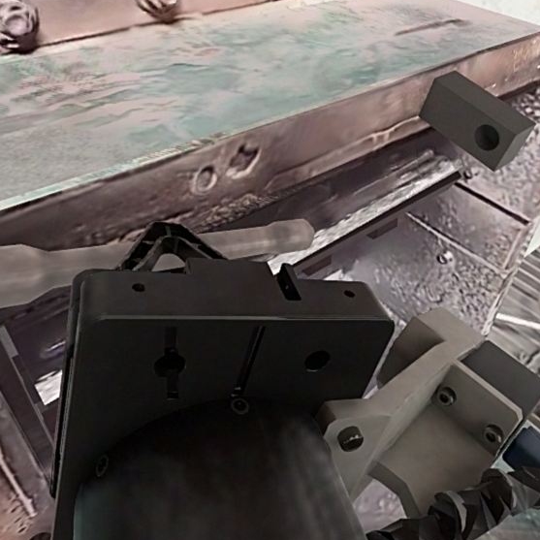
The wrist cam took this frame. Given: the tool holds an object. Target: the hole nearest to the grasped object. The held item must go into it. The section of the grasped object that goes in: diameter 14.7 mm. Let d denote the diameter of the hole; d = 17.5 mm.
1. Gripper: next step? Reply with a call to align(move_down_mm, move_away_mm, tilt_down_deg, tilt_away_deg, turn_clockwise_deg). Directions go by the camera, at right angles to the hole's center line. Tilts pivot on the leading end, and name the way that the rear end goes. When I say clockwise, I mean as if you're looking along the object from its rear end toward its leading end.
align(0.2, 0.2, 15, 10, 0)

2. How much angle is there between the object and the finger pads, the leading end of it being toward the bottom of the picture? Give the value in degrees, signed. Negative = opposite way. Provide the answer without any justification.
0
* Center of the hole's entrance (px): (486, 137)
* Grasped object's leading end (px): (307, 233)
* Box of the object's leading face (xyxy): [298, 221, 316, 246]
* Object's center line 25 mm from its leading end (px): (265, 239)
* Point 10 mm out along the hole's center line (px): (477, 142)
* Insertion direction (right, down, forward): [0.75, -0.38, 0.54]
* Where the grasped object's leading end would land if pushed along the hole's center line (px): (486, 137)
